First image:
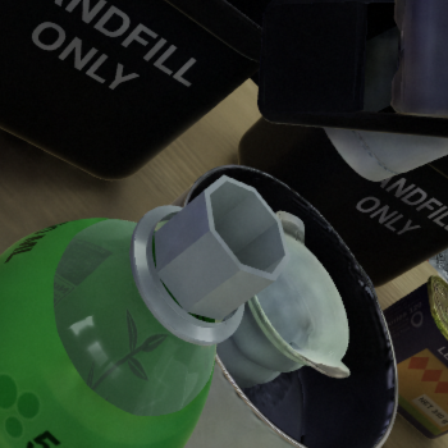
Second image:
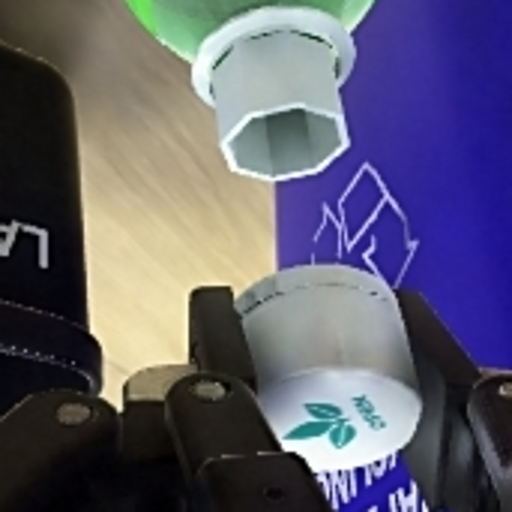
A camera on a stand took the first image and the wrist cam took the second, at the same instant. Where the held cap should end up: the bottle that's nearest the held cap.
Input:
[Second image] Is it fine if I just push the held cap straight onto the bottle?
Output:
Not yet. Swing the held cap's tail end 13 degrees away from the viewer, pivoting on its leading end. Move the held cap 5.9 mm toward the viewer. Then push it straight on.
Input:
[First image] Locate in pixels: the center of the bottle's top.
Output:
[248, 225]
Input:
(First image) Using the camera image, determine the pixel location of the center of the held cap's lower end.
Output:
[346, 107]
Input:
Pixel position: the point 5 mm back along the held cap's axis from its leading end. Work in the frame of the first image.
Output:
[369, 96]
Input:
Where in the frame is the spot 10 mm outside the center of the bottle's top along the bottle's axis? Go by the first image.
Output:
[280, 199]
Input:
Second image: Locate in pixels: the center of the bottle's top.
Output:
[284, 144]
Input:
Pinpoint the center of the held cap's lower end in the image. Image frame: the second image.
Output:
[310, 320]
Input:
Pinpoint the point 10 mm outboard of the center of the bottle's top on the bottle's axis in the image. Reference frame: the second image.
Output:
[291, 188]
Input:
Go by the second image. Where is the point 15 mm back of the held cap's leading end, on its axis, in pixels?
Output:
[323, 394]
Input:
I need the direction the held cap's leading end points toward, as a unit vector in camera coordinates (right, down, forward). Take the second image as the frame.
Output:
[0.01, -0.70, 0.72]
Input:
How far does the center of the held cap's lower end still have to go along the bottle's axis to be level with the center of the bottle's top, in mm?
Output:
33.4 mm
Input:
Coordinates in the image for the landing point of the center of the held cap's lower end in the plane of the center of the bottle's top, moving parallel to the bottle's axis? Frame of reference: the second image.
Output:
[285, 162]
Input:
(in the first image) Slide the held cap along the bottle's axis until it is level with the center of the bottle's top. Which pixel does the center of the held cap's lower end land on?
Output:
[232, 201]
